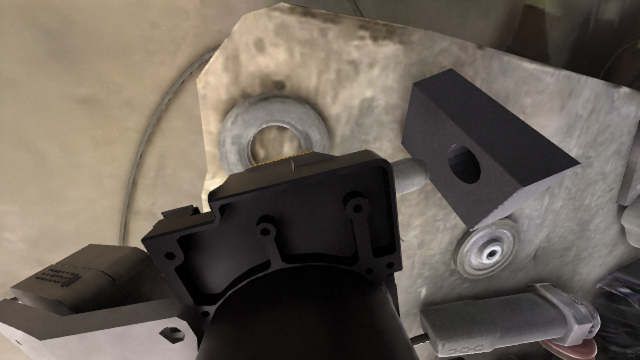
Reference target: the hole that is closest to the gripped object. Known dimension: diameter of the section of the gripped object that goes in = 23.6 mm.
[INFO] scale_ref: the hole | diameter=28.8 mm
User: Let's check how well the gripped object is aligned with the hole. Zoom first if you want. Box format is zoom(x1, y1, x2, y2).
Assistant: zoom(390, 100, 500, 210)
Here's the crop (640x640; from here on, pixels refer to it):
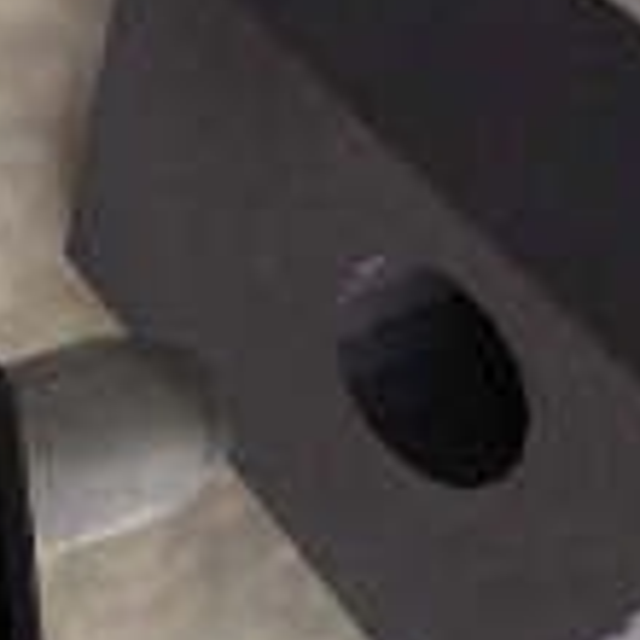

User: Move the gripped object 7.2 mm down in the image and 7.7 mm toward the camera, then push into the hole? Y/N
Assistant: No. Tilt the gripped object's tail end 4° down in the image and 8° away from the camera, pivoting on its leading end. Then make that move, and guide it straight in.

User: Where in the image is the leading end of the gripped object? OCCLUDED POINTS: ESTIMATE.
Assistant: x=178, y=409

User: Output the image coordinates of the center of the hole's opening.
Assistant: x=422, y=375

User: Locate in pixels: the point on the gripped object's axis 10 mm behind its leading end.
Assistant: x=107, y=432

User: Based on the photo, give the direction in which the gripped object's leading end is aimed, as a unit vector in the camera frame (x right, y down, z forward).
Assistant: [0.95, -0.29, 0.15]

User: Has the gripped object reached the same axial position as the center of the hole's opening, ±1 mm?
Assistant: No

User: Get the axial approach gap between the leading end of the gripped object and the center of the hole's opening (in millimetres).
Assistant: 24.2 mm

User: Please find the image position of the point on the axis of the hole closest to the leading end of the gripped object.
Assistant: x=234, y=452

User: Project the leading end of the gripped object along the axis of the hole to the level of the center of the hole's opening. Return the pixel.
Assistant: x=356, y=336

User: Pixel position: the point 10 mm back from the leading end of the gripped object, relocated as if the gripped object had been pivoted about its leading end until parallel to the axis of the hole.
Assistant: x=105, y=440
